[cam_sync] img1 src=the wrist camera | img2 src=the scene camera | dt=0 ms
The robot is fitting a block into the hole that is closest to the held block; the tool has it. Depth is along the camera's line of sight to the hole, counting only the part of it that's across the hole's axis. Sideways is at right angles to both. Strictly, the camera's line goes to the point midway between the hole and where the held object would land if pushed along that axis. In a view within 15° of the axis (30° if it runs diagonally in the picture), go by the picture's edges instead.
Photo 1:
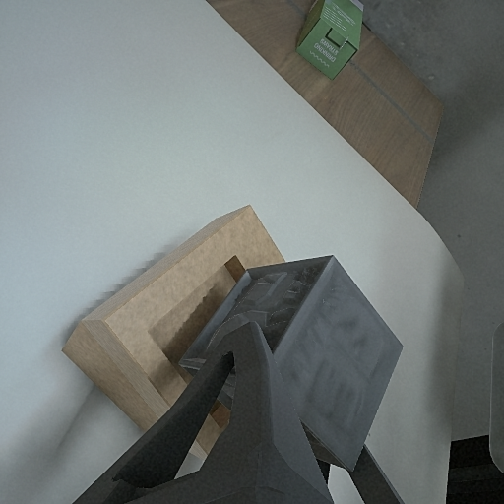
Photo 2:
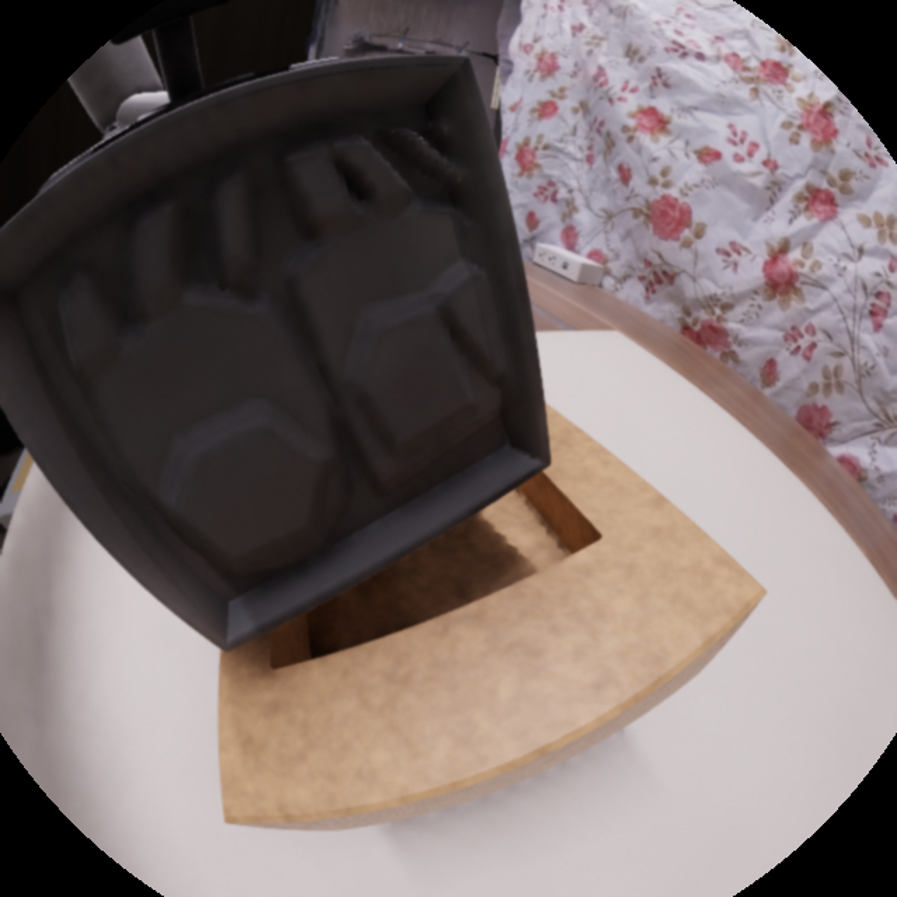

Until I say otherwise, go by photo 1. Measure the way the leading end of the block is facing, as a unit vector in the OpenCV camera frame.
[-0.60, 0.13, 0.79]

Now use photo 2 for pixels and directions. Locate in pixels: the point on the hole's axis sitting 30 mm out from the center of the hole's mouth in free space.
(341, 367)

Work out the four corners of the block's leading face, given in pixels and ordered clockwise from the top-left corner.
(222, 469), (407, 371), (553, 465), (226, 655)

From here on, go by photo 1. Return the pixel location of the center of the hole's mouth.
(228, 337)

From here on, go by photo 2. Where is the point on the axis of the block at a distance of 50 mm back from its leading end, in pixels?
(219, 200)

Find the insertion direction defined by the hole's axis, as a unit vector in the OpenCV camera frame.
[0.22, 0.80, 0.56]

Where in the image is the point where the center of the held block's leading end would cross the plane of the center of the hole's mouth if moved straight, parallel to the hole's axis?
(362, 516)

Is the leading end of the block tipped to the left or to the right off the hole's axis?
Right

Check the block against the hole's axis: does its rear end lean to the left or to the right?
Left

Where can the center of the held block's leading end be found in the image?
(338, 469)

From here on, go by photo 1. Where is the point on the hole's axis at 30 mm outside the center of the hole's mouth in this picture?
(266, 339)

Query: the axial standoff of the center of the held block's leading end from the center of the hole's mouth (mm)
12.3 mm

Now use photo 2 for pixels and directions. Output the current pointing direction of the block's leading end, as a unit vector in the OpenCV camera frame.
[0.24, 0.78, 0.58]

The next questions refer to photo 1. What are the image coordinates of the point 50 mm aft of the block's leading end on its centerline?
(335, 359)

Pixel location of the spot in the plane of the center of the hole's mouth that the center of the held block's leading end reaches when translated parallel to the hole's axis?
(237, 349)

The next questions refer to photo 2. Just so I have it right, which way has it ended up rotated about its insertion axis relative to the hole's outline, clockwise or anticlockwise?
Anticlockwise

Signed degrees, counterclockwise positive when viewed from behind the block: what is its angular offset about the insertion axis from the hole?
+11

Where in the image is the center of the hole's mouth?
(396, 501)

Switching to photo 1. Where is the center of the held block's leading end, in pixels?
(252, 350)

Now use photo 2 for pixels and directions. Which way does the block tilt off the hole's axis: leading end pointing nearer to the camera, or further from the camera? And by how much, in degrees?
Further, 1°

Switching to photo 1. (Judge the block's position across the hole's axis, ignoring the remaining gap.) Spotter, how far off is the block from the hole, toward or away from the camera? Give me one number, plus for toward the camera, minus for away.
-5.7 mm

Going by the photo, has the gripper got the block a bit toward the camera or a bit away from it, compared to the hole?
A bit away from the camera, 5.7 mm.

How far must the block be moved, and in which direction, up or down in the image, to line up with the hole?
5.0 mm up
